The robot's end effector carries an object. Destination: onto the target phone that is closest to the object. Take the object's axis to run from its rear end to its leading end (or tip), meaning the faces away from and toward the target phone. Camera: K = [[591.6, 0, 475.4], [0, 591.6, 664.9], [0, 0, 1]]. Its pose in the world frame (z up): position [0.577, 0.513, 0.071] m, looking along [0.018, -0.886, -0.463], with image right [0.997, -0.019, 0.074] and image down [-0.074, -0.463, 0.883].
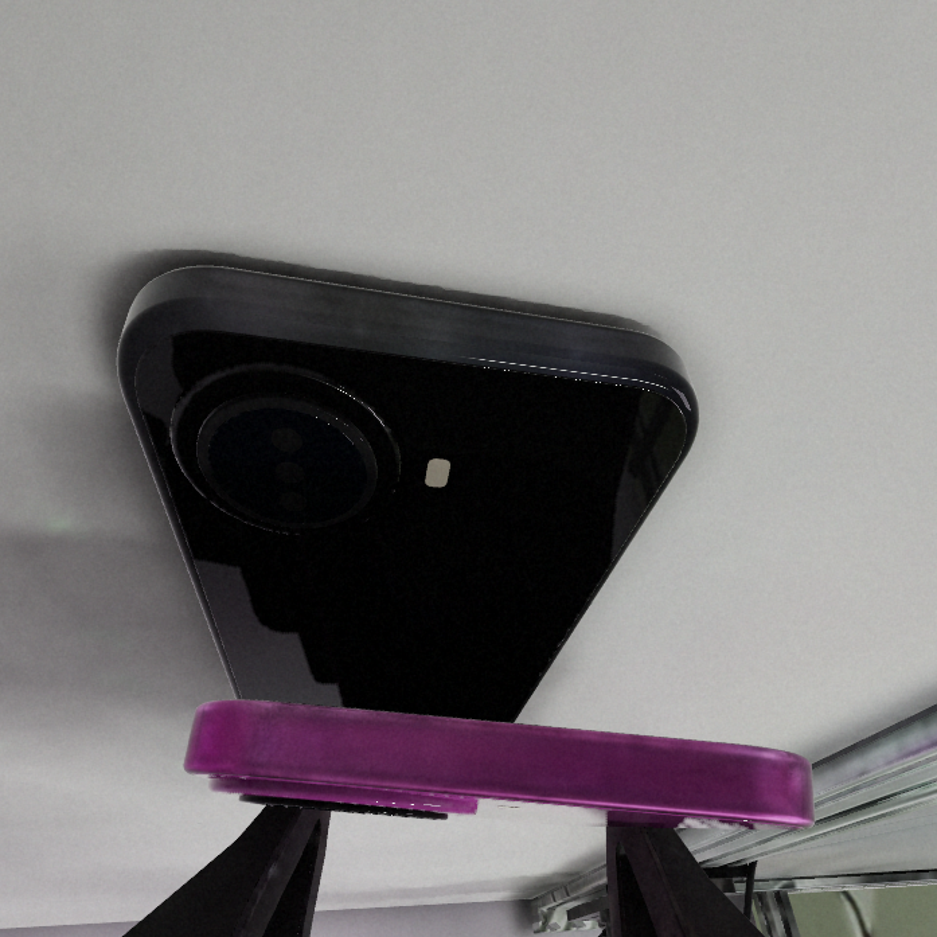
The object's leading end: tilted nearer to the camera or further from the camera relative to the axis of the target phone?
Nearer
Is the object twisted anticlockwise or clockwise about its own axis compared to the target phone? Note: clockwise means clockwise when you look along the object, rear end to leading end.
Anticlockwise
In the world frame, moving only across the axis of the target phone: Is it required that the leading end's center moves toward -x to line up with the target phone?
Yes
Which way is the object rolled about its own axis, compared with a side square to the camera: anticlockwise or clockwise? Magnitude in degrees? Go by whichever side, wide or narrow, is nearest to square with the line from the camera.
3° clockwise
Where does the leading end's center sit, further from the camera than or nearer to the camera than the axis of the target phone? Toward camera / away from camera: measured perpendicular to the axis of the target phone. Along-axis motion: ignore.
Further
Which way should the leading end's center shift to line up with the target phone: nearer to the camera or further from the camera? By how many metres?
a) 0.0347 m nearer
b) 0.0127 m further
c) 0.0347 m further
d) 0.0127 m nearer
d
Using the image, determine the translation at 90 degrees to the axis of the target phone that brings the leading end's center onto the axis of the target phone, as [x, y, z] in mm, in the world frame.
[-15.9, 13.7, 0.0]
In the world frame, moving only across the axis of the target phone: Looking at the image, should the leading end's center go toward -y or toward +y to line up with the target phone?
+y
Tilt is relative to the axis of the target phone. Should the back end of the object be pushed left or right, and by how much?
Right, 8°
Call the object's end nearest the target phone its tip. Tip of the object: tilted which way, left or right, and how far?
8° to the right
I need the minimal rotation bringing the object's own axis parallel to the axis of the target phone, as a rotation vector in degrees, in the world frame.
[-12, 9, 0]
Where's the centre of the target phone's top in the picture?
[395, 664]
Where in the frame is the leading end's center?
[477, 776]
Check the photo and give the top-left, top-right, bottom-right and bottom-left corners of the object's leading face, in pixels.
[155, 687], [862, 752], [570, 802], [361, 783]
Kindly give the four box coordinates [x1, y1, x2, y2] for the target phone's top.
[75, 293, 741, 772]
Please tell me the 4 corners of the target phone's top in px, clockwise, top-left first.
[75, 293], [741, 385], [486, 770], [260, 772]
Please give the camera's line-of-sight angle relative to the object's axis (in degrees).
85
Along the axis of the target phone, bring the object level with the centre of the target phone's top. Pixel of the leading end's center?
[470, 686]
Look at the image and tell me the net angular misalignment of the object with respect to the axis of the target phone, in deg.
15
